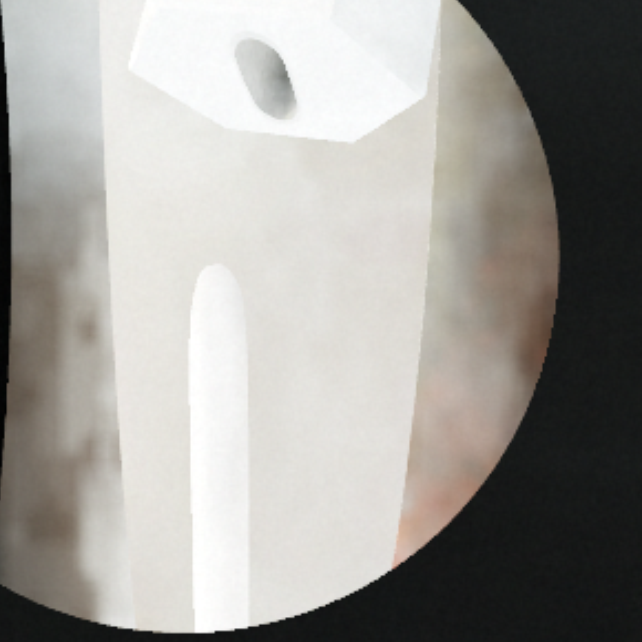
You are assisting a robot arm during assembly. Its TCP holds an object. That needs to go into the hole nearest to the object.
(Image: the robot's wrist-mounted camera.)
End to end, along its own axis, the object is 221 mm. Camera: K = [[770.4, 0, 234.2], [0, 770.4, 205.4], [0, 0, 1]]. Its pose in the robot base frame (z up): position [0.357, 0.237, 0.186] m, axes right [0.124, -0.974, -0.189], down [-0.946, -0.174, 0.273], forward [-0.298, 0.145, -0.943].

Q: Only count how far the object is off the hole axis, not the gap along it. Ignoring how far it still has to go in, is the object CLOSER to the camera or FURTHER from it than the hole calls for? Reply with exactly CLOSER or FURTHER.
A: FURTHER
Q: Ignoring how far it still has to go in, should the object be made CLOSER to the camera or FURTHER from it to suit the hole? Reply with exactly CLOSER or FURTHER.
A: CLOSER
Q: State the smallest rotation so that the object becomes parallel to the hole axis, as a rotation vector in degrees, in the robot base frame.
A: [-7, 1, -11]
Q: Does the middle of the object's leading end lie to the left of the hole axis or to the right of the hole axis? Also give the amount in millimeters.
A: 1.1 mm left
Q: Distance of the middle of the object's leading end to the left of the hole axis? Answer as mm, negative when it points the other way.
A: +1.1
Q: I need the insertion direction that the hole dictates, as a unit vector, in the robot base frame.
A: [0.84, 0.00, -0.55]
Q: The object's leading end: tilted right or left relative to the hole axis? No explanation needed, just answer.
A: Left
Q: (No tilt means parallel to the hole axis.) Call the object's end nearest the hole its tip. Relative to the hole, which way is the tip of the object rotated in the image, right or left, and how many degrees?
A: Left, 13 degrees
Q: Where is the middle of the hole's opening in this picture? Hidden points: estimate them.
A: (268, 83)
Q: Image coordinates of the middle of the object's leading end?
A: (219, 265)
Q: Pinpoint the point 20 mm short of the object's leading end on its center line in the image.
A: (221, 408)
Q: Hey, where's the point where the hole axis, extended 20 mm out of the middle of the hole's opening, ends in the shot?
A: (234, 237)
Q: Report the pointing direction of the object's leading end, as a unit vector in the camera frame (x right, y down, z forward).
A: [-0.02, -0.96, 0.27]
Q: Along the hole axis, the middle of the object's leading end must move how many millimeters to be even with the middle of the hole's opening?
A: 19.4 mm
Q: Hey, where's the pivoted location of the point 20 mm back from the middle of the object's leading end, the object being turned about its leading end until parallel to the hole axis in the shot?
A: (188, 405)
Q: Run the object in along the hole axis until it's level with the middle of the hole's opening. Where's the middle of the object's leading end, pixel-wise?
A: (246, 143)
